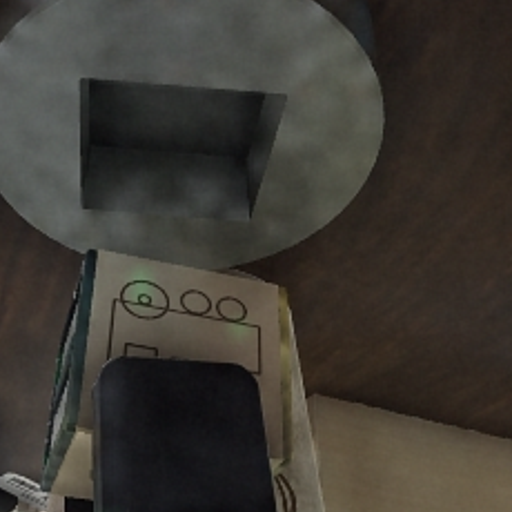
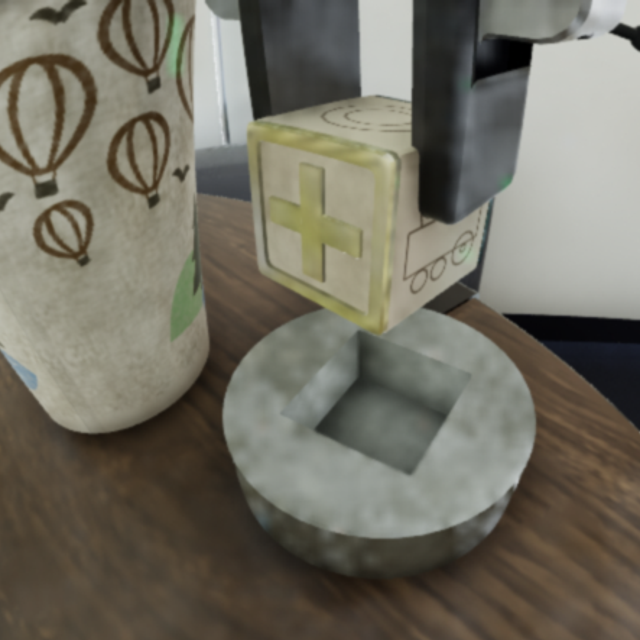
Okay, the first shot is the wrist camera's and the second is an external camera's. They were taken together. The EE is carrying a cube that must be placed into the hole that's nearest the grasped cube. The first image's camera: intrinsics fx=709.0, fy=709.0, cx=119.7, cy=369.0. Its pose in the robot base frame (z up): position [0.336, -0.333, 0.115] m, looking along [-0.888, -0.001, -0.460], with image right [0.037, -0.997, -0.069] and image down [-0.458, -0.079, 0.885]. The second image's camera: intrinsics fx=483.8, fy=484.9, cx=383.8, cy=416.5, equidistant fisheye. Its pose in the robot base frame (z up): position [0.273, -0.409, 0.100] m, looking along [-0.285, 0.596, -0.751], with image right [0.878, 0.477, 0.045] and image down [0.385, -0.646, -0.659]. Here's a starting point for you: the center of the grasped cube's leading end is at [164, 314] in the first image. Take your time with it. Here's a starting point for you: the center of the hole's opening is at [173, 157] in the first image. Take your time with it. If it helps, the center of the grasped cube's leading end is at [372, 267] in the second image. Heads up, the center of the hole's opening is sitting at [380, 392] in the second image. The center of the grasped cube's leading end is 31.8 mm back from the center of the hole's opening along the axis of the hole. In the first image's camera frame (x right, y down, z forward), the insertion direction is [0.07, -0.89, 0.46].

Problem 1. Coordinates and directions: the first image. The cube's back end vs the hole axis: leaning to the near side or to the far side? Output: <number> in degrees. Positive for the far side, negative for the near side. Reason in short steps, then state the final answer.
If it were straight, the cube would be seen about 58° from end-on
It's seen about 57° from end-on
Its back end leans 58 - 57 = 1° to the near side, so its leading end points to the far side
Final answer: -1
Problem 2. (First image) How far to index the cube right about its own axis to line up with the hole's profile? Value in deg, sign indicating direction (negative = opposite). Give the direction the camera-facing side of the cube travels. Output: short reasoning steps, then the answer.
Across its leading end, its midline runs from [72, 297] to [252, 331]
Matched to the hole, that would run from [71, 306] to [257, 323]
So it's rolled about 10° right
Final answer: -10
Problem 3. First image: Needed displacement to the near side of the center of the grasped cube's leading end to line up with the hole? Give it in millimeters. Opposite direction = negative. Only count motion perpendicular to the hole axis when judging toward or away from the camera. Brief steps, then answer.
The first image: leading end at [164, 314], hole at [173, 157]
The second image: leading end at [372, 267], hole at [380, 392]
Let g be the gap along the axis, d the offset away from the first image's camera, and s the offset to the right in the first image
s ≈ -0.4 mm
In the first image it looks 25.2 mm out along the axis: 0.72 g + 0.7 d = 25.2
In the second image it looks -3.0 mm across the axis (right is positive): -0.92 d - 0.38 s = -3.0
Solving: g = 31.7 mm, d = 3.4 mm
Final answer: 3.4
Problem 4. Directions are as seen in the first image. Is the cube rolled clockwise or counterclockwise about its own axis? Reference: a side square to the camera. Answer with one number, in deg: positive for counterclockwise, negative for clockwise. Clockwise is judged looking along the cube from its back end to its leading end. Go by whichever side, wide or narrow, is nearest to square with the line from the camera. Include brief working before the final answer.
Across its leading end, its midline runs from [72, 297] to [252, 331]
Square to the camera, that would run from [71, 309] to [258, 320]
So it's rolled about 14° clockwise
Final answer: -14
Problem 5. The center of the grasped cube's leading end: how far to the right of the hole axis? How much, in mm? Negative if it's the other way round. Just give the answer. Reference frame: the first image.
-0.4
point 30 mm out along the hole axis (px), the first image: [167, 294]
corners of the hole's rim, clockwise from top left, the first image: [79, 77], [288, 94], [249, 222], [81, 208]
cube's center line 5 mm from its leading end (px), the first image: [162, 340]
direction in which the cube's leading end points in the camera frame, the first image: [0.08, -0.88, 0.47]
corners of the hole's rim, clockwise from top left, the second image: [358, 329], [473, 374], [410, 476], [279, 413]
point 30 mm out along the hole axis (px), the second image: [387, 281]
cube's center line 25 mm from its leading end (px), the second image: [379, 140]
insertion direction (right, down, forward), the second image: [-0.05, 0.66, 0.75]
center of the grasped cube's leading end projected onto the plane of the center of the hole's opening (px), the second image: [368, 387]
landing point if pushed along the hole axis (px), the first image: [171, 170]
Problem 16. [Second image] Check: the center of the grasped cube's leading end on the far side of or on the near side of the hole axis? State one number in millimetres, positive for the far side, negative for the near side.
1.7
